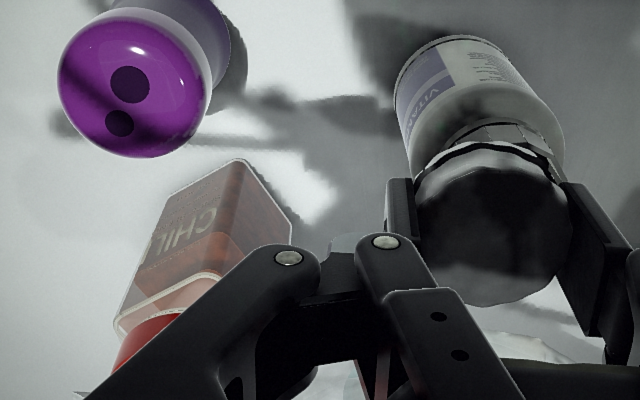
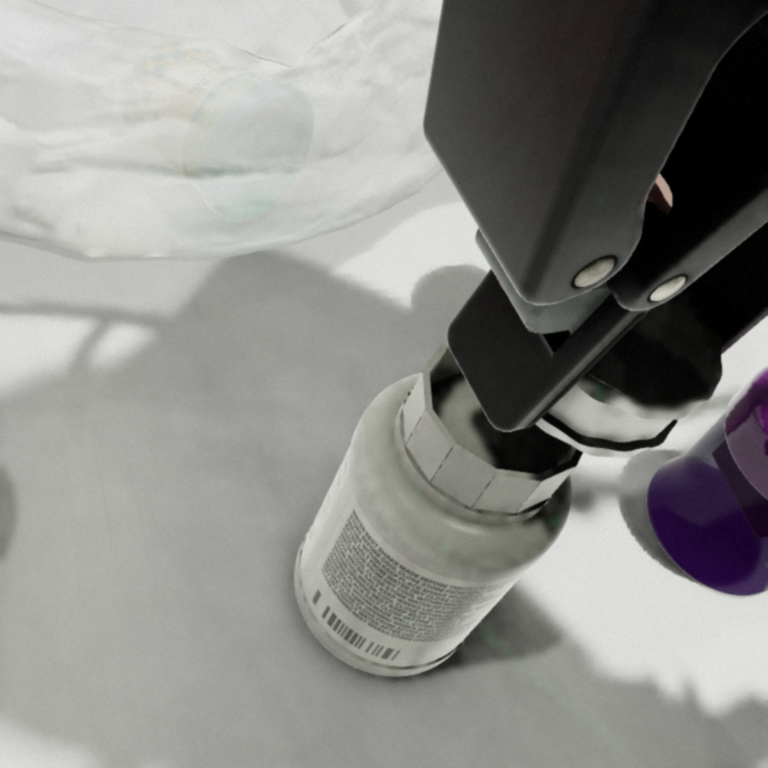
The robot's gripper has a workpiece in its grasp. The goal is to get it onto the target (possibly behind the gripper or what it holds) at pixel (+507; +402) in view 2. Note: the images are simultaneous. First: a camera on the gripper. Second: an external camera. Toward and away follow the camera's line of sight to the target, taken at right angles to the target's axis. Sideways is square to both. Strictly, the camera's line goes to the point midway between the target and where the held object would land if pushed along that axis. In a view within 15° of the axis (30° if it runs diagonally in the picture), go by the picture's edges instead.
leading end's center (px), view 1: (480, 212)
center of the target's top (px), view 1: (505, 197)
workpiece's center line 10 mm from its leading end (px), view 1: (487, 231)
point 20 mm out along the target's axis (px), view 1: (525, 237)
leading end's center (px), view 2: (581, 361)
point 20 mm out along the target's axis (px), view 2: (552, 334)
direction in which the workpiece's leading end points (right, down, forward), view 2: [-0.37, 0.55, 0.75]
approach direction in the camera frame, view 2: [-0.29, 0.59, 0.75]
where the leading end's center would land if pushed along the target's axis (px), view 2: (552, 400)
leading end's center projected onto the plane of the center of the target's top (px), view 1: (471, 190)
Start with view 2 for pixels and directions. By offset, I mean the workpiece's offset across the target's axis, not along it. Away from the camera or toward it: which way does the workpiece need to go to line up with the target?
toward
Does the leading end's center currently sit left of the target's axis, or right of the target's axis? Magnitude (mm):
6.7 mm right
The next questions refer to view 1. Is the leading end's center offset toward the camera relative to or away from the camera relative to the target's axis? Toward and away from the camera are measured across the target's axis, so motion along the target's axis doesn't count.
toward
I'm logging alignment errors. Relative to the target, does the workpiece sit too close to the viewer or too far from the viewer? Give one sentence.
It sits too close to the viewer.
